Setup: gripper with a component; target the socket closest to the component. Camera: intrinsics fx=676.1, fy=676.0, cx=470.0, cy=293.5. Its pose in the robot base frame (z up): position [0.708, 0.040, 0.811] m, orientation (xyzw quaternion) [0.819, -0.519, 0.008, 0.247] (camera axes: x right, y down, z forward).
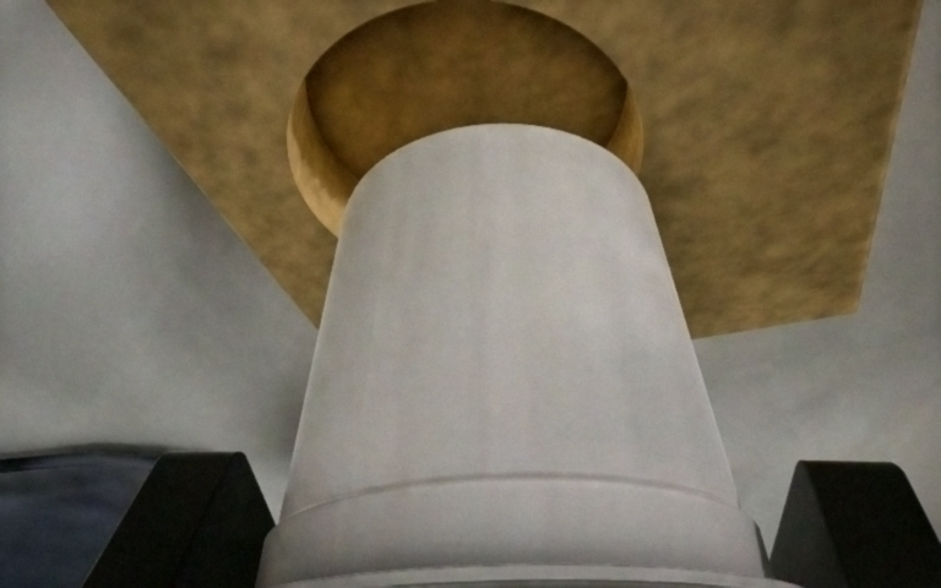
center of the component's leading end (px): (495, 233)
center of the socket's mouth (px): (465, 168)
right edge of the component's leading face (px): (647, 230)
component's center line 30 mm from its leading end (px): (505, 472)
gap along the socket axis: 8.7 mm
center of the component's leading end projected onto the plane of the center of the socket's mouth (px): (494, 185)
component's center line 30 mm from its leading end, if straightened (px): (502, 460)
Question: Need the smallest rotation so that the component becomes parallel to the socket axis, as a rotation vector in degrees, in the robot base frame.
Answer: [-3, 4, -2]
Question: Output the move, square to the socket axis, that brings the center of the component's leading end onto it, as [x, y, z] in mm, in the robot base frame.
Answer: [0.3, 4.8, 0.2]
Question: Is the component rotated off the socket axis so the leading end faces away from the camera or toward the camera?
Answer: toward
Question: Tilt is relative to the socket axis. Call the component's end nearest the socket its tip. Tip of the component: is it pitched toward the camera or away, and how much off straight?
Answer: Toward, 5.8°
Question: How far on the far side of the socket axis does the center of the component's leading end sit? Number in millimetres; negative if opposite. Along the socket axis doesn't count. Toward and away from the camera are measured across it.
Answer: 2.9
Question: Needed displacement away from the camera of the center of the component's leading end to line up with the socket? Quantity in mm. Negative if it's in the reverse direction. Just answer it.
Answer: -2.9
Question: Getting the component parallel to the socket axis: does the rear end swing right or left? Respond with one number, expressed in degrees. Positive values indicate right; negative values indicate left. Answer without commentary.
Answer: -0.8
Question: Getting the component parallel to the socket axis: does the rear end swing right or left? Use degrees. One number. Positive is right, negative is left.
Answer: -0.8
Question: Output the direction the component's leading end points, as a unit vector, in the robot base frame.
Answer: [0.57, 0.07, -0.82]
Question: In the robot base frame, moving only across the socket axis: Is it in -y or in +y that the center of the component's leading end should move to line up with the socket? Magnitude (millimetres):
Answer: +y, 4.8 mm
